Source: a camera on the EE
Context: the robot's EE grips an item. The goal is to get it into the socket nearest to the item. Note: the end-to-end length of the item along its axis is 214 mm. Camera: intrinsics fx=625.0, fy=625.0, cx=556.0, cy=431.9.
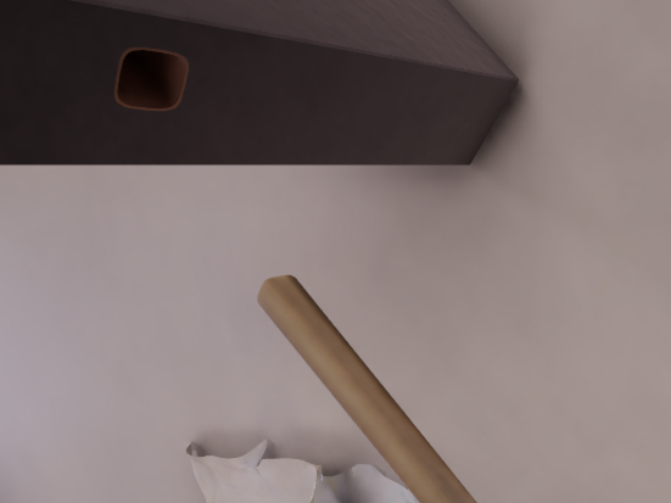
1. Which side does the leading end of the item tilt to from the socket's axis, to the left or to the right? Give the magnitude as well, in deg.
0°
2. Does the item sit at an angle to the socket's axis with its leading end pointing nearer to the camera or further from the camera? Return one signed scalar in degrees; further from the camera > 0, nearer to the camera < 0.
-2
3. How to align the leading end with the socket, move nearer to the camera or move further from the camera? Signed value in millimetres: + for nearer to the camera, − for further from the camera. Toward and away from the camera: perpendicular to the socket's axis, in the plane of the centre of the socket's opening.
0
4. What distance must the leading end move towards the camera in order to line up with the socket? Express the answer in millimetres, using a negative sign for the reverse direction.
0
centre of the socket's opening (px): (152, 80)
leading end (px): (274, 287)
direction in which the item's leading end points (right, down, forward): [-0.64, -0.77, 0.07]
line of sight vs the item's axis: 61°
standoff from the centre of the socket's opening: 31 mm
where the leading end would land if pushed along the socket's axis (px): (121, 97)
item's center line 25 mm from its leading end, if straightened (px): (408, 454)
